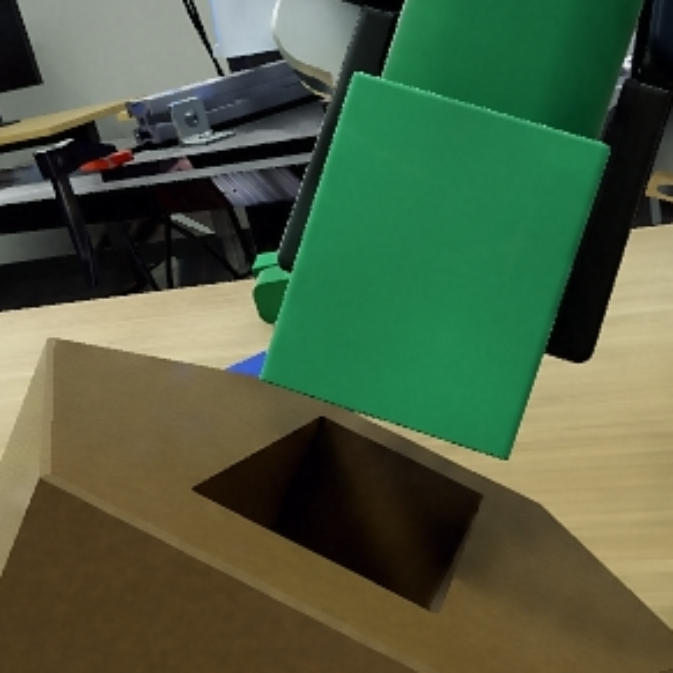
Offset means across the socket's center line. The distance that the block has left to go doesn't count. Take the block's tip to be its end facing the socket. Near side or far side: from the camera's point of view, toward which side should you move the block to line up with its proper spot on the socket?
Near side

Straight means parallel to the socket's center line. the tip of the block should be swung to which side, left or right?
left

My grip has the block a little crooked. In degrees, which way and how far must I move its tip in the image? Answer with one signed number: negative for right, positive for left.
7.2°

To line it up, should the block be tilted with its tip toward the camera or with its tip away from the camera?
Tilt it 7.2° with its tip away from the camera.

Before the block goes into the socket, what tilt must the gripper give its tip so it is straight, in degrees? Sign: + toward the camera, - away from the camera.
-7.2°
